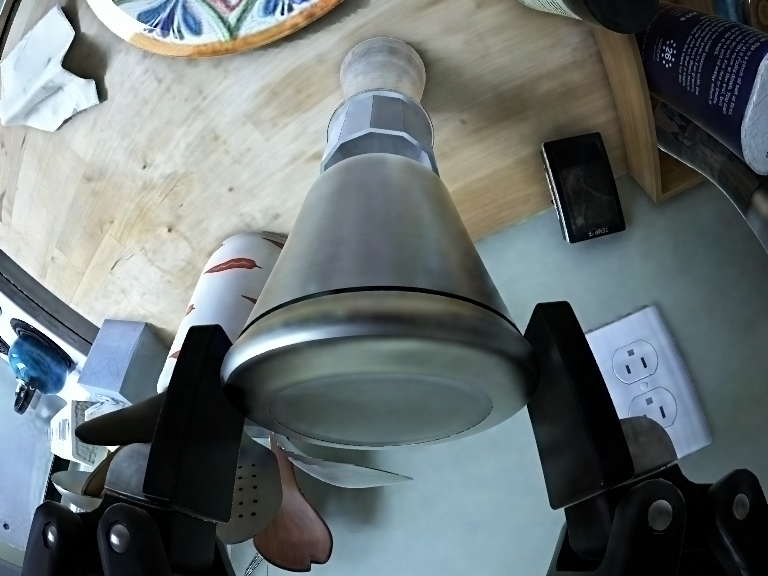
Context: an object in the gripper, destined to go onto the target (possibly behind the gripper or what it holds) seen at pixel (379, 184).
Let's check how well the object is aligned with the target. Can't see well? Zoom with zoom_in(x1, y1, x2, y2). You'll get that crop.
zoom_in(160, 60, 570, 470)
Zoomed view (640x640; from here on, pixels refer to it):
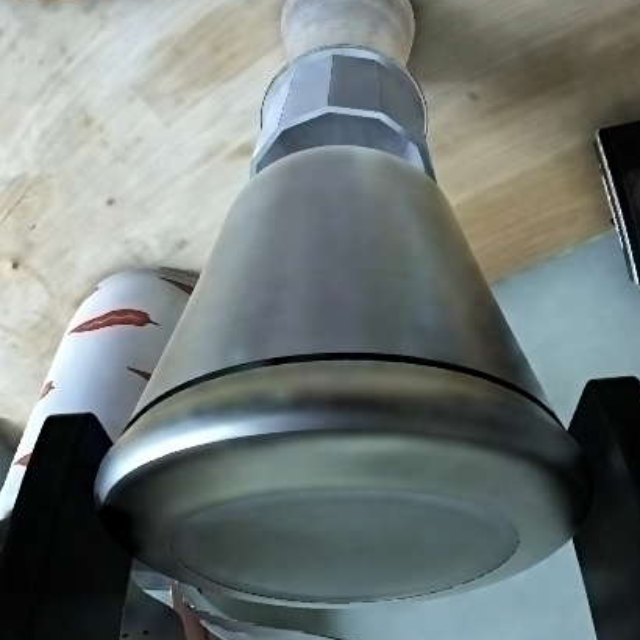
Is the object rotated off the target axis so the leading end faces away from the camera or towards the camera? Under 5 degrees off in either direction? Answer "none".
none
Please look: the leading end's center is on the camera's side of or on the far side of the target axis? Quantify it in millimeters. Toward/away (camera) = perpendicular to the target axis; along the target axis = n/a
far side, 3.6 mm
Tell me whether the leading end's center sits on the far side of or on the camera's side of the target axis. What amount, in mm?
far side, 3.6 mm
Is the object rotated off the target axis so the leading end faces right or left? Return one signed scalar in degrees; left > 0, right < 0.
1
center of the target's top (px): [342, 193]
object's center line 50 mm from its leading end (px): [343, 474]
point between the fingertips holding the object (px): [338, 408]
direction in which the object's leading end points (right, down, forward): [-0.02, -0.76, 0.65]
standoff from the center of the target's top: 16.2 mm
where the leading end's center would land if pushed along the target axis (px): [342, 207]
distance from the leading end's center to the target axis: 3.6 mm
